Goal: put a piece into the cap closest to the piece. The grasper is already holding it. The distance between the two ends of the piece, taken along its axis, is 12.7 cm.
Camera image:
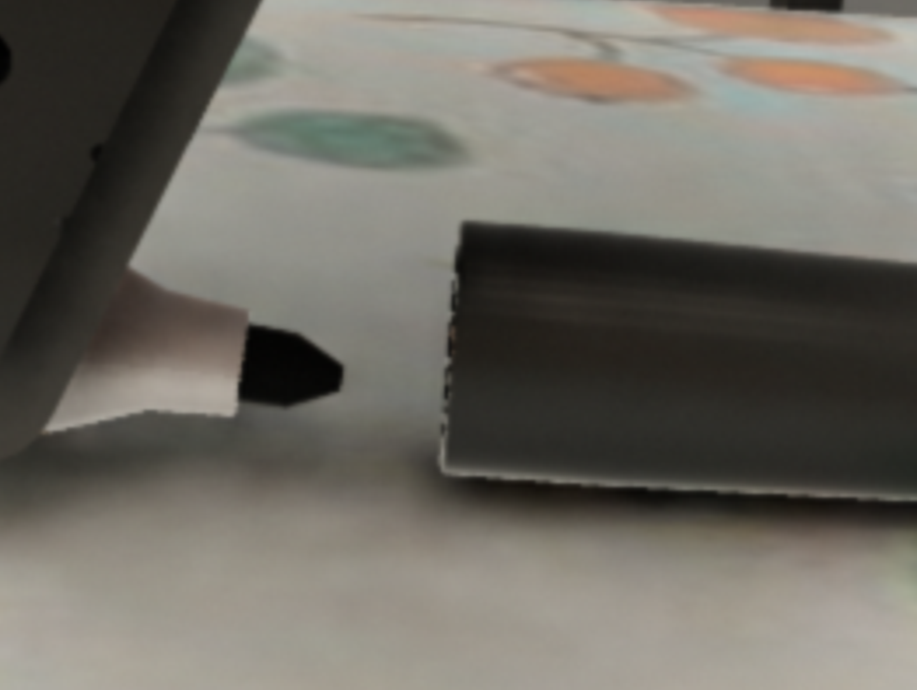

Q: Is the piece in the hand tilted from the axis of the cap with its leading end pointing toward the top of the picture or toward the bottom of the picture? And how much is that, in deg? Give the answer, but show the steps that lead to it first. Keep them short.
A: Leading end at x=342, y=378
10 mm back along its center line: x=175, y=352
If it were straight, that would be at x=174, y=365
The difference has a component of 13.8 px toward the top of the picture
At about 16.83 px/mm, that's 13.8 / 16.83 = 0.8 mm
Its back end leans asin(0.8 / 10) = 5° that way, so its leading end points toward the bottom of the picture
Answer: Down, 5°
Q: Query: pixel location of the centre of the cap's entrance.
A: x=449, y=346
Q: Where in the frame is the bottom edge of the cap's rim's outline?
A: x=441, y=454
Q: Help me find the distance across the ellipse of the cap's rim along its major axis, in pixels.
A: 214 px
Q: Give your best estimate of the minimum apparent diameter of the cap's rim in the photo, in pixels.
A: 5 px
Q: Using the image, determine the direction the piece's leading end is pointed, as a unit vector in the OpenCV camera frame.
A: [0.98, 0.16, 0.09]
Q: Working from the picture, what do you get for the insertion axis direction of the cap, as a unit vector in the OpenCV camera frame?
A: [1.00, 0.08, 0.05]
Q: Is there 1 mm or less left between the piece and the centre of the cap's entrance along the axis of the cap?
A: No
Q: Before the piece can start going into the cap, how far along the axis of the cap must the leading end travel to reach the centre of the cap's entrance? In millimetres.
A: 6.3 mm
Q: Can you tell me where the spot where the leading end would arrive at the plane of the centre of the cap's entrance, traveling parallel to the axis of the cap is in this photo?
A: x=446, y=386
